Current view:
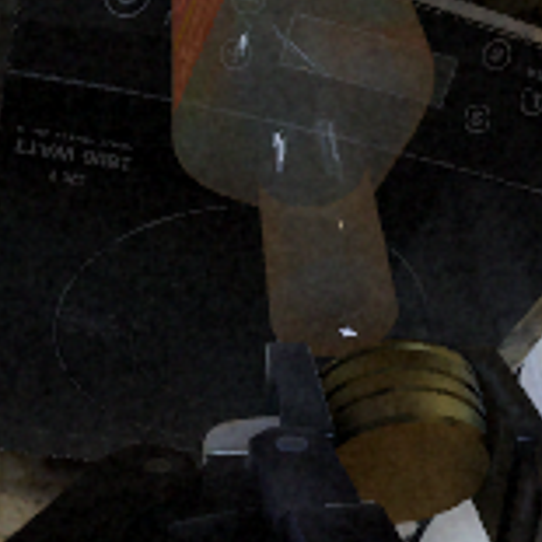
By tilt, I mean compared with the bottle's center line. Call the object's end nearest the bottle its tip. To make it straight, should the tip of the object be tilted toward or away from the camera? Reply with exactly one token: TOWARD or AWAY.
TOWARD

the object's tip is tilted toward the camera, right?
no

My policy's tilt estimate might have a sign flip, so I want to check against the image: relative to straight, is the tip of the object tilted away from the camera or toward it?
The tip is tilted away from the camera.

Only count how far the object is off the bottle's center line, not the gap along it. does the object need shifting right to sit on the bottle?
no

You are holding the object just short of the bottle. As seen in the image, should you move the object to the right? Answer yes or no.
No

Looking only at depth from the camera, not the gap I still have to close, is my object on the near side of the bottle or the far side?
It's on the near side.

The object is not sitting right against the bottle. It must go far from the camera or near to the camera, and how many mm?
Far from the camera, by 3 mm.
